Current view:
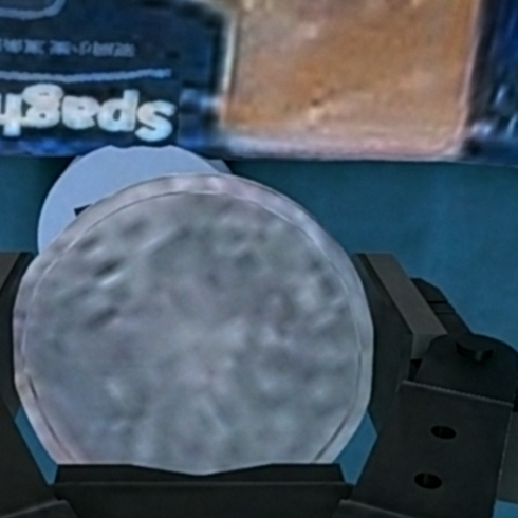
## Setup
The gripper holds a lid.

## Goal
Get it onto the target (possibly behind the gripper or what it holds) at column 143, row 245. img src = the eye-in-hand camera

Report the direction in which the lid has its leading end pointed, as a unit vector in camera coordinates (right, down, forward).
[-0.02, -0.19, 0.98]

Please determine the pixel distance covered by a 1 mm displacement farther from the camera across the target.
3.4

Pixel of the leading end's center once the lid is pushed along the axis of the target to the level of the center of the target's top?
[200, 200]

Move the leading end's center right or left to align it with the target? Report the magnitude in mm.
Left, 13.6 mm

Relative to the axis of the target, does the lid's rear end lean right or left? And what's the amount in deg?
0°

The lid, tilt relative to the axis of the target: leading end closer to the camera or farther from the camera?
Farther

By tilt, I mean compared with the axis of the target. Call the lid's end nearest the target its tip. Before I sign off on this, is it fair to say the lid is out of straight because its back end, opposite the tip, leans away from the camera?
No

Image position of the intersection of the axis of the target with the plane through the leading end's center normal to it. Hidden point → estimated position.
[104, 411]

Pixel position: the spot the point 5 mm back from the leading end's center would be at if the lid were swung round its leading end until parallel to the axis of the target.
[191, 360]

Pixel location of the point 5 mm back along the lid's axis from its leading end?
[192, 354]

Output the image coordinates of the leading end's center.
[192, 346]

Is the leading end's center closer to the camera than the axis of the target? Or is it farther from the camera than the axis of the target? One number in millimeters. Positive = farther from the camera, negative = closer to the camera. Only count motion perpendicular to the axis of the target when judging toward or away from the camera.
-15.7

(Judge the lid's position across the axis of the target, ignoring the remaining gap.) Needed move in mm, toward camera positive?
-15.7 mm

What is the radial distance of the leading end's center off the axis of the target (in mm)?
20.7 mm
